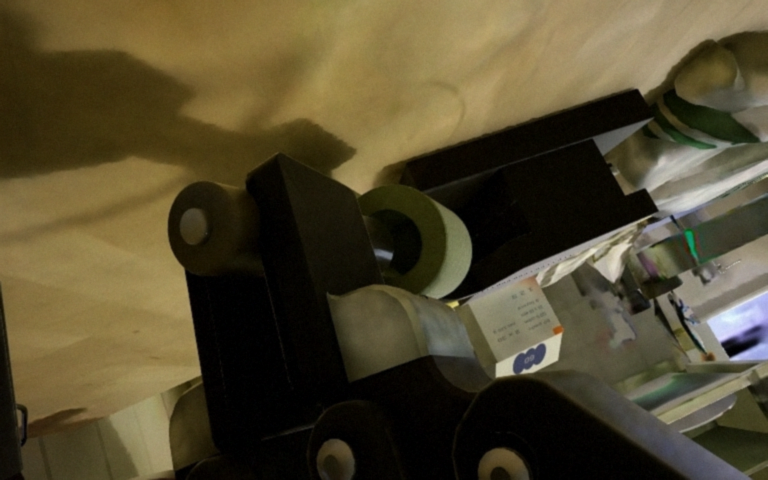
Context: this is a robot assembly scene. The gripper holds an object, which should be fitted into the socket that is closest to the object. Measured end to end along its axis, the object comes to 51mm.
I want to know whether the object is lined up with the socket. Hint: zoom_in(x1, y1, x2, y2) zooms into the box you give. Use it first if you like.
zoom_in(180, 150, 490, 460)
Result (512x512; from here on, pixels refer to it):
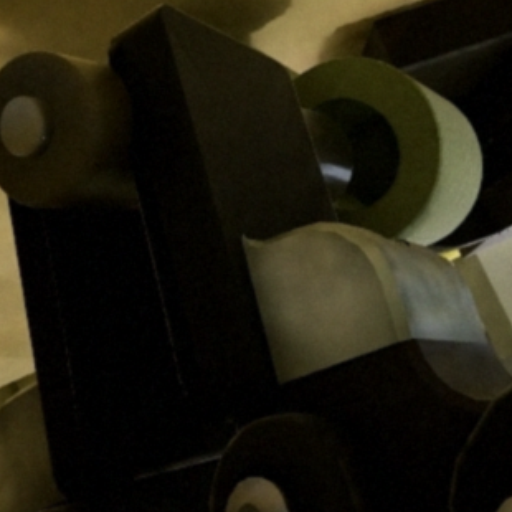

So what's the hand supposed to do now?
Tilt the object's rear end 3 degrees toward the top of the picture and 4 degrees to the near side, pivoting on its leading end. Shift the object 2.1 mm toward the top of the picture and 3.1 mm to the near side. Then push it straight in.

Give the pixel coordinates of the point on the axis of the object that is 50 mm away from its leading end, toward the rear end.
(41, 137)

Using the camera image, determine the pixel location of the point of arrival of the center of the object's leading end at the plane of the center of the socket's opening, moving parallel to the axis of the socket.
(322, 162)

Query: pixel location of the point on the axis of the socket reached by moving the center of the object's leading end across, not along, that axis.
(335, 150)
